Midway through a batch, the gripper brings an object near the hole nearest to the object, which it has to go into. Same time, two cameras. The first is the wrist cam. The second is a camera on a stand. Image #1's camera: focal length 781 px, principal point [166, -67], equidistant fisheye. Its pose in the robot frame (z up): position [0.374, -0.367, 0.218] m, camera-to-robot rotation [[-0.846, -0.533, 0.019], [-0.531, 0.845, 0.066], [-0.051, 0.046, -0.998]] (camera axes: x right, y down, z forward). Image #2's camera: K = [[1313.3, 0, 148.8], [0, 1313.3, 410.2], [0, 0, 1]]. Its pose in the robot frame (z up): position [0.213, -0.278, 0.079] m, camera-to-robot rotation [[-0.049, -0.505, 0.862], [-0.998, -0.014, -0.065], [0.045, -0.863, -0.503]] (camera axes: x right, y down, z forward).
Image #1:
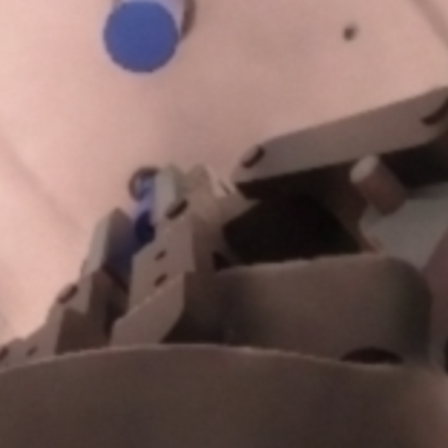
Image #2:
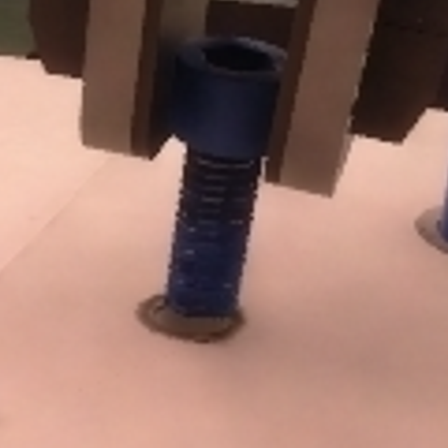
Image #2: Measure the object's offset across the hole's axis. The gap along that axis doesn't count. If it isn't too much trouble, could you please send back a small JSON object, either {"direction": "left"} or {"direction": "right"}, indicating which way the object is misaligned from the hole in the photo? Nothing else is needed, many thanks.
{"direction": "right"}
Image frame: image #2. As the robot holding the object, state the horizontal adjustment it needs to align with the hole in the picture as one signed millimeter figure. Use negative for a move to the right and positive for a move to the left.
+0.7 mm
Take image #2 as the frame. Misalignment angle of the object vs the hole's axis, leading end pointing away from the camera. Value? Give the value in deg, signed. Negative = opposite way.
5
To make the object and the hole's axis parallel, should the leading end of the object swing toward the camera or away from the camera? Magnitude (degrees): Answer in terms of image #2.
Toward, 5°
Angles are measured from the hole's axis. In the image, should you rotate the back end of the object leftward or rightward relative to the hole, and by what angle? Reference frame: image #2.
Leftward, 4°
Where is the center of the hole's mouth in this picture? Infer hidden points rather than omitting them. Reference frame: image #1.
[151, 187]
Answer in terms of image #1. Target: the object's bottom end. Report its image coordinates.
[154, 188]
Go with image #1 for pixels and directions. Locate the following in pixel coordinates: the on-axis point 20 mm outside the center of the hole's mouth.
[146, 215]
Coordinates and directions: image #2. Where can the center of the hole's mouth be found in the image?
[193, 316]
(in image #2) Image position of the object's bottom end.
[200, 303]
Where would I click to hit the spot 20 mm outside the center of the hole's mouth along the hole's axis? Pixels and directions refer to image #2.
[205, 141]
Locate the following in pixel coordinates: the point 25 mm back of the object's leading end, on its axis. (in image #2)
[234, 87]
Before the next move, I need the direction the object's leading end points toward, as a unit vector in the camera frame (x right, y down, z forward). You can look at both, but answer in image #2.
[-0.11, 0.81, 0.58]
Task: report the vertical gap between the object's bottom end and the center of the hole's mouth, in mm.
1.8 mm
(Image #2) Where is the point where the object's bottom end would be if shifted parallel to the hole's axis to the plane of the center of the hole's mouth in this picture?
[199, 318]
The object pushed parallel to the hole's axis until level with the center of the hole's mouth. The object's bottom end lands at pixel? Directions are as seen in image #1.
[154, 186]
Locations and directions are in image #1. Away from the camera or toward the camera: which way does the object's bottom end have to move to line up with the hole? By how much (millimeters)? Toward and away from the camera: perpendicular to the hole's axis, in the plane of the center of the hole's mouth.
Away, 0.4 mm
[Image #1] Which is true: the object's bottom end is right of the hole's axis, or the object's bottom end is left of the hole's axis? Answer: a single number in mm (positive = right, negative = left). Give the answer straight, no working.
0.8
